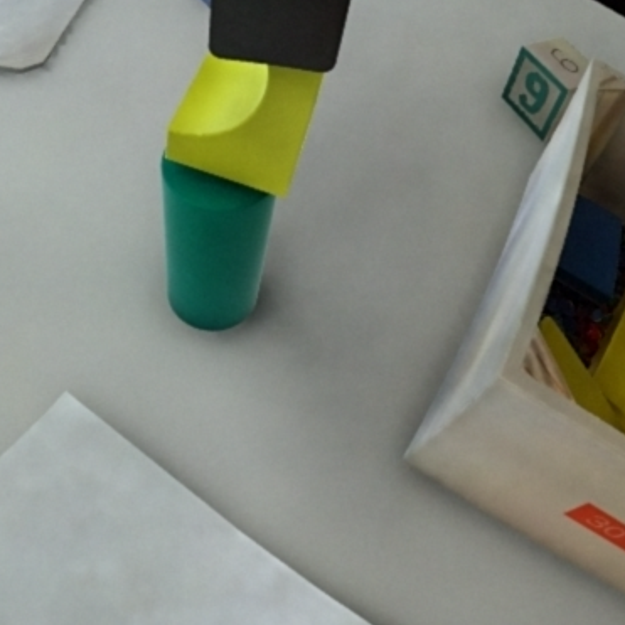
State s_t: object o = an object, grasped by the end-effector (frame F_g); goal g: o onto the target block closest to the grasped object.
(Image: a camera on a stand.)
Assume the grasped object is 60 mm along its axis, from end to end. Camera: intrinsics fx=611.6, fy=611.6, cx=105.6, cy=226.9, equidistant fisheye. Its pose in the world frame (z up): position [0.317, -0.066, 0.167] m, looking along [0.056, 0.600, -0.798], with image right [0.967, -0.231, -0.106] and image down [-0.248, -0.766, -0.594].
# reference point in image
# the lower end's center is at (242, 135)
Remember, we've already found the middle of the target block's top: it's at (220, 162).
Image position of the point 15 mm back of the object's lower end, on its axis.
(251, 90)
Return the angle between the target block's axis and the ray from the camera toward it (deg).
43
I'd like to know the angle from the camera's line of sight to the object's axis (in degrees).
43
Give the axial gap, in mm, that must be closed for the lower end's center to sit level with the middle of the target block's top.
3 mm
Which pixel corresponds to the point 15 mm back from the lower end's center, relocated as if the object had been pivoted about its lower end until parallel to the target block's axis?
(246, 87)
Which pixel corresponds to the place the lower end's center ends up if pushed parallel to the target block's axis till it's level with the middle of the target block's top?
(241, 145)
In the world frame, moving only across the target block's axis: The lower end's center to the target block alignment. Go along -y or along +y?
-y
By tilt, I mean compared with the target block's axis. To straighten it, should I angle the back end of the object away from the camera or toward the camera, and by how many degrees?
Away from the camera, 2 degrees
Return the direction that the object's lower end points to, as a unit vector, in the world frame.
[-0.05, 0.06, -1.00]
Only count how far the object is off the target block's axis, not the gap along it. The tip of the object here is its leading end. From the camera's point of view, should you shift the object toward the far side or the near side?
The near side
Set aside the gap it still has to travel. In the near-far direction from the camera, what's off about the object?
It's too far from the camera.
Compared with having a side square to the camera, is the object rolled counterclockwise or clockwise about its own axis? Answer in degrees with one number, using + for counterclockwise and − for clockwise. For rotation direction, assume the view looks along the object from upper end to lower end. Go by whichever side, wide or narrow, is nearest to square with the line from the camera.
-8
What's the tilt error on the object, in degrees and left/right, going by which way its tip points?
4° left
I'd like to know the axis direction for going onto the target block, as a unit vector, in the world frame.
[0.00, 0.00, -1.00]
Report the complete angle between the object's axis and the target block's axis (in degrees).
5
